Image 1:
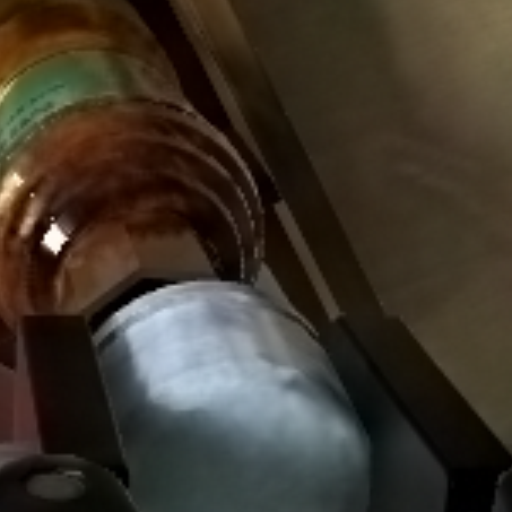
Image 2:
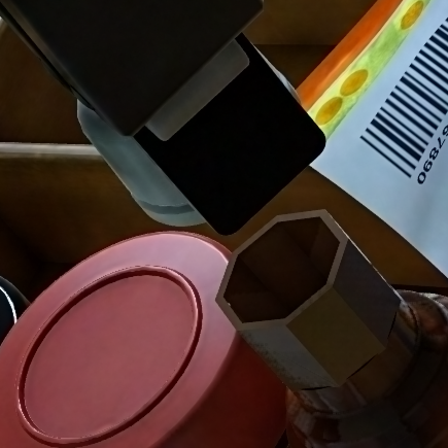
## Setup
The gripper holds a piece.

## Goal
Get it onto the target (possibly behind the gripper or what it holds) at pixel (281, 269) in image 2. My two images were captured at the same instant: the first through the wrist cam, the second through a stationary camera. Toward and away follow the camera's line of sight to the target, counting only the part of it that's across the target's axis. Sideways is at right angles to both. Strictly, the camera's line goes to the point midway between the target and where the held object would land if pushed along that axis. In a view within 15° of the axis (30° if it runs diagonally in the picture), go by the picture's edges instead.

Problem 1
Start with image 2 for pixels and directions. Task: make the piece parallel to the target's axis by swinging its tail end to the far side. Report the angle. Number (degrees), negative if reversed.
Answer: 0
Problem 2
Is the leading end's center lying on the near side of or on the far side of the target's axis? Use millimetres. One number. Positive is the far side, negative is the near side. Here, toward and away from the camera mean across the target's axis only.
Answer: 0.5
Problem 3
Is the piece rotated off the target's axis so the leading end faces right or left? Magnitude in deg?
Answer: left, 1°
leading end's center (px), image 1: [200, 405]
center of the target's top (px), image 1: [163, 353]
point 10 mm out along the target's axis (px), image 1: [176, 387]
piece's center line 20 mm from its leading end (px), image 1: [236, 492]
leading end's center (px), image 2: [219, 150]
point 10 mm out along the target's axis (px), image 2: [248, 231]
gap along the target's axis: 25.0 mm
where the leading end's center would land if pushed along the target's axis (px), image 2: [303, 247]
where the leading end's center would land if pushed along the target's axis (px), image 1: [164, 317]
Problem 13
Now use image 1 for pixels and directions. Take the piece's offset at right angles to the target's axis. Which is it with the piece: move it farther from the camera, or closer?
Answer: Move it farther from the camera, 4.6 mm.
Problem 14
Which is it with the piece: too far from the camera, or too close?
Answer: Too close to the camera, 4.6 mm.
